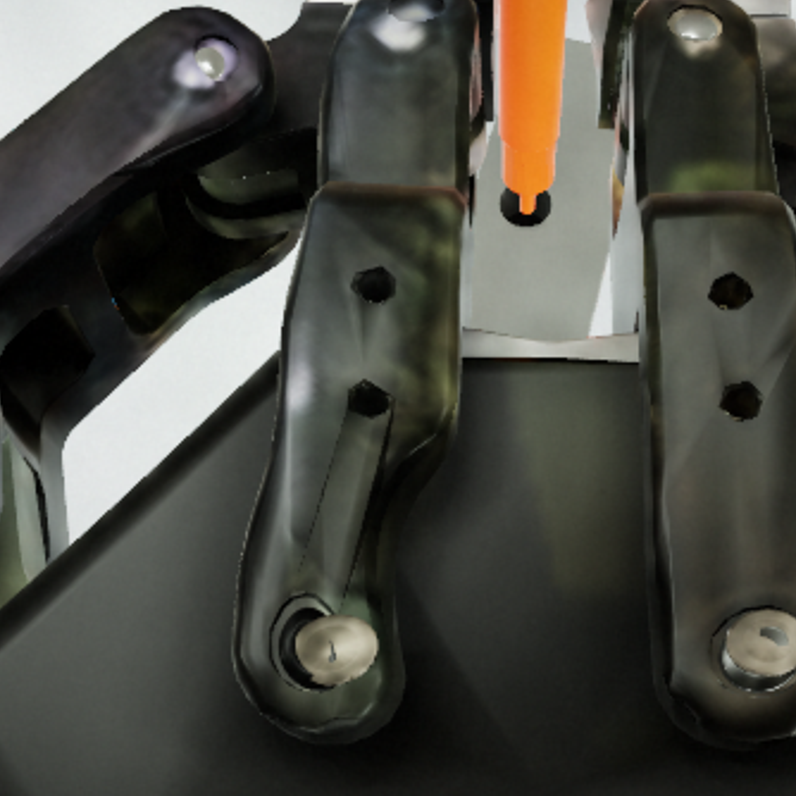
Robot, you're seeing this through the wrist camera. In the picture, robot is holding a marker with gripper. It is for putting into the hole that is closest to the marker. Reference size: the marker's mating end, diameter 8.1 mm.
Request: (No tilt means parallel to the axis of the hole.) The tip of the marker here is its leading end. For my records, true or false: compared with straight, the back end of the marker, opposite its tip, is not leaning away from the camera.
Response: False

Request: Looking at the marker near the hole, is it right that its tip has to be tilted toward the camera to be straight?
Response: No

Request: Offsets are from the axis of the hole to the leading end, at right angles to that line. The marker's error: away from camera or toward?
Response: Toward the camera.

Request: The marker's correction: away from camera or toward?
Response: Away from the camera.

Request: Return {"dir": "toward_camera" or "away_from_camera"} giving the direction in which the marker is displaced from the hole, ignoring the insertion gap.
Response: {"dir": "toward_camera"}
